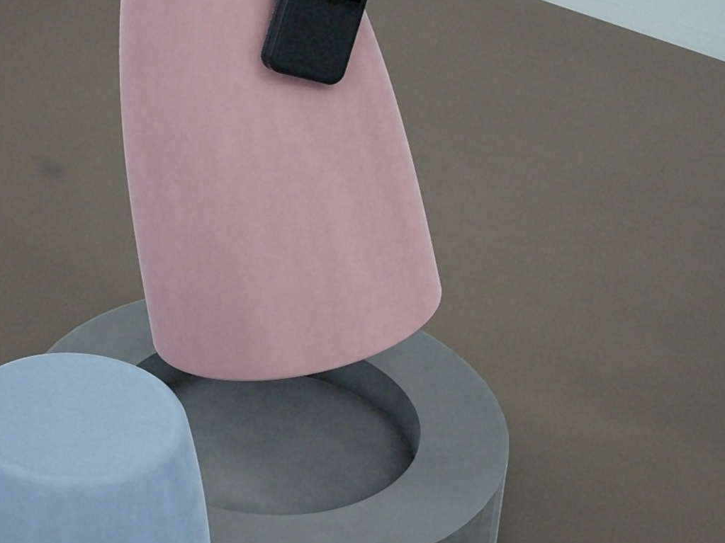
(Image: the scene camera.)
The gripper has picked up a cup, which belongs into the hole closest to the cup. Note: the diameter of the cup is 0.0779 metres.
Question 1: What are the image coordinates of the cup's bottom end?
[297, 316]
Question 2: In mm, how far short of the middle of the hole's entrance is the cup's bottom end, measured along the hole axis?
28.0 mm
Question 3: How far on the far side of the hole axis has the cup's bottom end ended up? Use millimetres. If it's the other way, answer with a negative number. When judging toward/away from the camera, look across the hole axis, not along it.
+9.8
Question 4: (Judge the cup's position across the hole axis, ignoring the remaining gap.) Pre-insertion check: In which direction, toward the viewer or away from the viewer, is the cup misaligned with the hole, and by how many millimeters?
Away from the viewer, 9.8 mm
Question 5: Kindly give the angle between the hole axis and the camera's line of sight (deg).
55
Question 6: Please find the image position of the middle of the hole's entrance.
[265, 420]
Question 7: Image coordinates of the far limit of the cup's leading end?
[308, 257]
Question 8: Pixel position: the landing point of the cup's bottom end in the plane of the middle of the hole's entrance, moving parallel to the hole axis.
[289, 401]
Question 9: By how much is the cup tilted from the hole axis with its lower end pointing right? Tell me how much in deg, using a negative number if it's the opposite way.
+15
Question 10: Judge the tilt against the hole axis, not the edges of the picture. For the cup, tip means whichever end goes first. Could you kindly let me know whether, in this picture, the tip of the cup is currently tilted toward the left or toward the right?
The tip is tilted toward the right.
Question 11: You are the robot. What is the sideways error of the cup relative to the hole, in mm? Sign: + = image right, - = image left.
+6.0 mm
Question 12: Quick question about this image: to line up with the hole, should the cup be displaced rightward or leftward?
It should be displaced leftward.
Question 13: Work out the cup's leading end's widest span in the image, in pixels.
292
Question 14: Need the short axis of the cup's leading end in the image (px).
116
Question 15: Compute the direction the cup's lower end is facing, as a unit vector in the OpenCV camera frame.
[0.16, 0.90, 0.41]
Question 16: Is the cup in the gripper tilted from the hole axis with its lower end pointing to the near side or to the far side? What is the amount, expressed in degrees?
9 deg to the near side
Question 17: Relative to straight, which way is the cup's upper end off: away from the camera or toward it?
Its upper end is off away from the camera.
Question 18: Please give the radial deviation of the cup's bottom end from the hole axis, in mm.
11.4
